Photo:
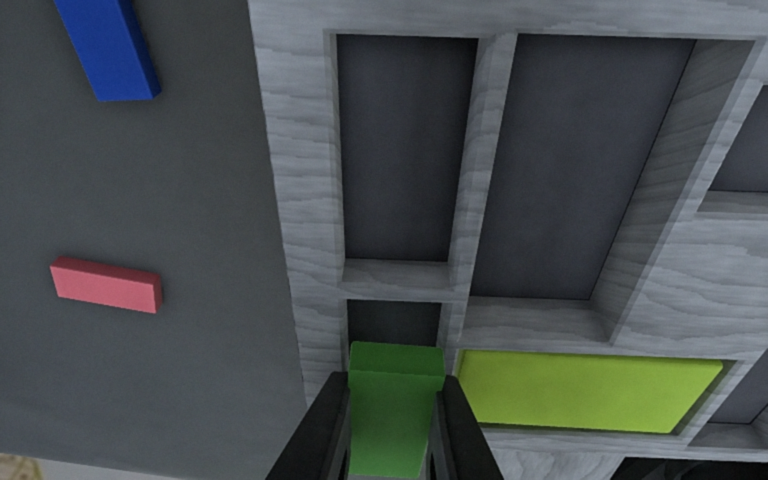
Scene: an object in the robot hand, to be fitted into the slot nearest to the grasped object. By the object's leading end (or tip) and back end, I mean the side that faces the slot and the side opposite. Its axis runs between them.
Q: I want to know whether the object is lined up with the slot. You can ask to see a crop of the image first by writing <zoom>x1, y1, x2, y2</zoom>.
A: <zoom>250, 190, 540, 480</zoom>
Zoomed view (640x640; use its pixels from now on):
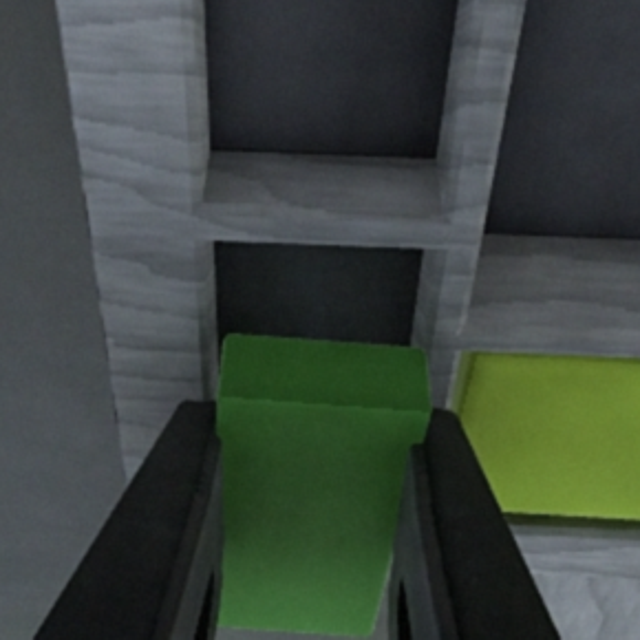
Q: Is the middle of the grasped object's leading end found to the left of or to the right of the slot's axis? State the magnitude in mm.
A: Left, 0.4 mm
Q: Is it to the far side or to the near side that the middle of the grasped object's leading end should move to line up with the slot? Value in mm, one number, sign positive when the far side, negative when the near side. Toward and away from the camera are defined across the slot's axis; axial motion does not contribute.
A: -7.1
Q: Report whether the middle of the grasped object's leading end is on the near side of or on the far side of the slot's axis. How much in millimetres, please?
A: Far side, 7.1 mm
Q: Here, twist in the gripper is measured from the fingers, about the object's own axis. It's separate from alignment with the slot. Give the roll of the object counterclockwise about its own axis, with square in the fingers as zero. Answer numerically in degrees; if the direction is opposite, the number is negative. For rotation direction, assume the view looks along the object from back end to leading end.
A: -2
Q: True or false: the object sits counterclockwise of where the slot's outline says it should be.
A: False.
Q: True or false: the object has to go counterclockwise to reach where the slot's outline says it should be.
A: True.
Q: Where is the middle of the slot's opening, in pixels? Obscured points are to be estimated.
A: [312, 405]
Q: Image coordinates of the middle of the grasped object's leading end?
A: [306, 467]
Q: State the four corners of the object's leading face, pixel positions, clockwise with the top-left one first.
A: [224, 329], [427, 344], [371, 575], [212, 564]
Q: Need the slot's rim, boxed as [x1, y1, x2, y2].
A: [200, 244, 442, 528]
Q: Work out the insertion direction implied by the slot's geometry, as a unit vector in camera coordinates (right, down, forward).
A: [0.03, -0.61, 0.79]
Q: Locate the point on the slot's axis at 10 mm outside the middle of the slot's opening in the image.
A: [310, 492]
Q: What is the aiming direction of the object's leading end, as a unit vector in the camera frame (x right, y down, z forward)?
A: [0.03, -0.61, 0.79]
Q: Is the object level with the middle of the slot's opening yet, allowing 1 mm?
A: No
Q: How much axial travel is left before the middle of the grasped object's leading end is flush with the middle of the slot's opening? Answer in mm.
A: 2.7 mm
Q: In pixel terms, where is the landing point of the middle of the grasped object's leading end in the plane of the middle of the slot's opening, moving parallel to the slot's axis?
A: [307, 445]
